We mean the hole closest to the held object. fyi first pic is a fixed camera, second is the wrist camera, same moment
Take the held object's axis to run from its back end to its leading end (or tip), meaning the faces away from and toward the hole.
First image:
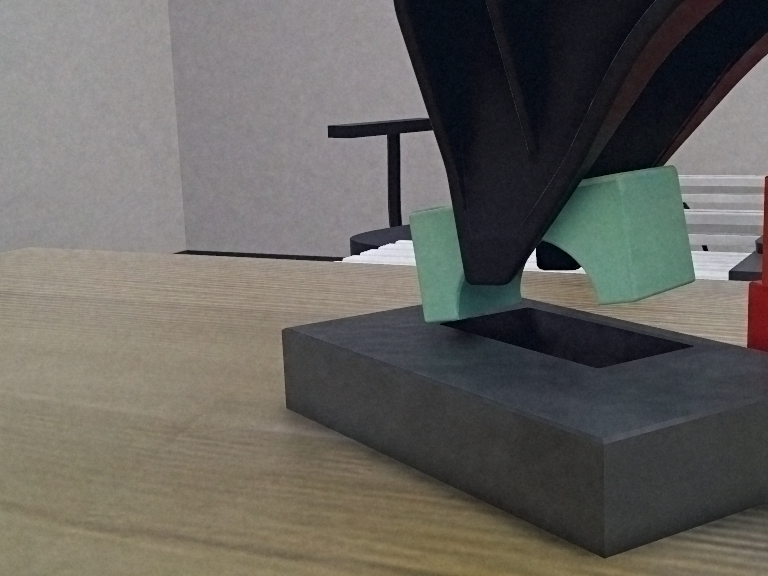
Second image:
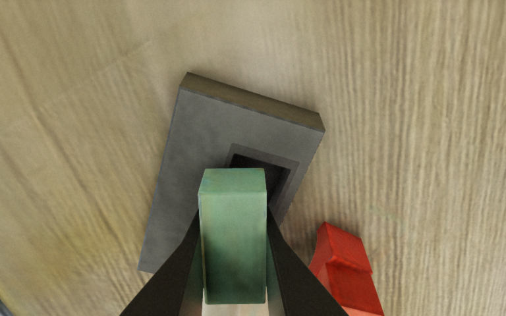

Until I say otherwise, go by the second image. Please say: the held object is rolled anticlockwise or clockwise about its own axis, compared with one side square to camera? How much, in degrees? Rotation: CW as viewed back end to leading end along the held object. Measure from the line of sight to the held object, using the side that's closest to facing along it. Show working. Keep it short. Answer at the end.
Across its leading end, its midline runs from [207, 221] to [263, 220]
Square to the camera, that would run from [207, 219] to [263, 222]
So it's rolled about 5° anticlockwise
Final answer: anticlockwise, 5°
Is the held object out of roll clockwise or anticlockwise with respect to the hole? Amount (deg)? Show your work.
Across its leading end, its midline runs from [207, 221] to [263, 220]
Matched to the hole, that would run from [208, 213] to [262, 228]
So it's rolled about 18° anticlockwise
Final answer: anticlockwise, 18°
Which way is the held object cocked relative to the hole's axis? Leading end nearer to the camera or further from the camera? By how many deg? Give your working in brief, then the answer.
If it were straight, the held object would be seen about 40° from end-on
It's seen about 29° from end-on
Its back end leans 40 - 29 = 11° nearer to the camera, so its leading end points further from the camera
Final answer: further, 11°
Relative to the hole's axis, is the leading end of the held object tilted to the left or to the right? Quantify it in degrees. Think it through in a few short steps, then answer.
Leading end at [235, 221]
20 mm back along its center line: [234, 241]
If it were straight, that would be at [233, 248]
The difference has a component of 0.4 px to the right
At about 2.09 px/mm, that's 0.4 / 2.09 = 0.2 mm
Its back end leans asin(0.2 / 20) = 1° that way, so its leading end points to the left
Final answer: left, 1°
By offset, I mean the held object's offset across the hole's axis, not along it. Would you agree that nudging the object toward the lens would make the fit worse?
No
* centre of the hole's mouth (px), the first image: [559, 334]
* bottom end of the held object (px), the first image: [556, 303]
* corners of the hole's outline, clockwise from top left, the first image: [437, 323], [528, 307], [695, 346], [597, 368]
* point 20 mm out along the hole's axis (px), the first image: [557, 255]
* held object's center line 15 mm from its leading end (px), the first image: [546, 243]
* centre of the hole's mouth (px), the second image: [244, 207]
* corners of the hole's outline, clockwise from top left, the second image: [233, 153], [291, 169], [254, 252], [203, 240]
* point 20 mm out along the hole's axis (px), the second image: [243, 232]
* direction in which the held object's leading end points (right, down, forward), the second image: [-0.01, -0.33, 0.94]
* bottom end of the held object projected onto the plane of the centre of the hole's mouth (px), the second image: [236, 210]
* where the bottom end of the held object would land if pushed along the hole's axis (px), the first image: [557, 339]
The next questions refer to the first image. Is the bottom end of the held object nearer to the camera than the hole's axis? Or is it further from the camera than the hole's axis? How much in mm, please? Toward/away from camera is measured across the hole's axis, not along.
nearer, 5.0 mm
